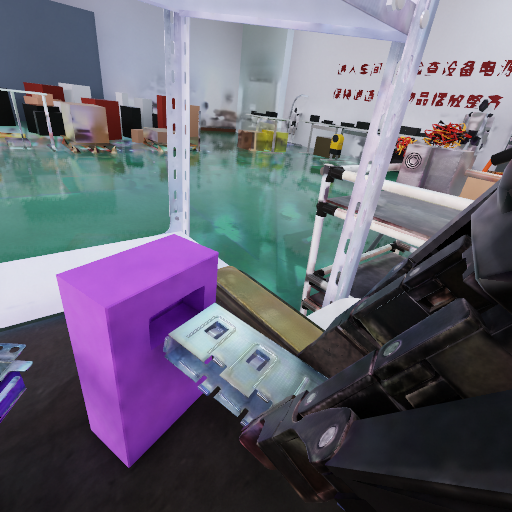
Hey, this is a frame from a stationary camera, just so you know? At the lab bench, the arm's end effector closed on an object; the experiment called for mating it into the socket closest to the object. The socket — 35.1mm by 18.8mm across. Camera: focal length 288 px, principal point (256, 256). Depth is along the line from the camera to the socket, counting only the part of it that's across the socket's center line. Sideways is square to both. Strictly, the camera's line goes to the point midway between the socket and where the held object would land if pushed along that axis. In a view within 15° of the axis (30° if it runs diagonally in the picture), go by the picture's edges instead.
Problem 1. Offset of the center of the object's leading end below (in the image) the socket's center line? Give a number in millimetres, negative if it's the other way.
2
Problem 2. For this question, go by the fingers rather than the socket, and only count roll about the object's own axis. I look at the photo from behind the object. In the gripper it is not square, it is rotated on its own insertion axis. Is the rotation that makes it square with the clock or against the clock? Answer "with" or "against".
against
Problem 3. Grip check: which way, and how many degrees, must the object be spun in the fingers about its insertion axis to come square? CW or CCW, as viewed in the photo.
CCW 3°
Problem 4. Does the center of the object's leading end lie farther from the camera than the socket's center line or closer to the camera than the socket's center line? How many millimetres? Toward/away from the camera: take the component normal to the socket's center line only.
farther, 3 mm
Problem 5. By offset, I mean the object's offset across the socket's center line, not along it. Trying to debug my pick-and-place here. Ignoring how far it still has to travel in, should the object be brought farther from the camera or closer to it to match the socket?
Closer
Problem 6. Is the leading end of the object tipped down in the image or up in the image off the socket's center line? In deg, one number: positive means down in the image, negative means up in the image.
-7
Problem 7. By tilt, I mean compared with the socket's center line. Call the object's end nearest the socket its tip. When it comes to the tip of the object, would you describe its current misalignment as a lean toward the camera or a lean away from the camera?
Toward
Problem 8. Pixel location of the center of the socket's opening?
(179, 315)
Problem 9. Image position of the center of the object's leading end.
(188, 326)
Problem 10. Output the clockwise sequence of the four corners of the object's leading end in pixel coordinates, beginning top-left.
(165, 332), (213, 300), (207, 321), (161, 355)
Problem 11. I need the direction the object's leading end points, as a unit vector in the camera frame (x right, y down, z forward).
[-0.80, -0.49, 0.35]
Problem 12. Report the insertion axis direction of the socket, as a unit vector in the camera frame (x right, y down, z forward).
[-0.83, -0.33, 0.44]
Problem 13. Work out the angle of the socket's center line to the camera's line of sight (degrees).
56°
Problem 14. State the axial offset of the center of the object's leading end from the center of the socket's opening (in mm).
6 mm
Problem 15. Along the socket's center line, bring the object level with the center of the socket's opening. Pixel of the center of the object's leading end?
(179, 320)
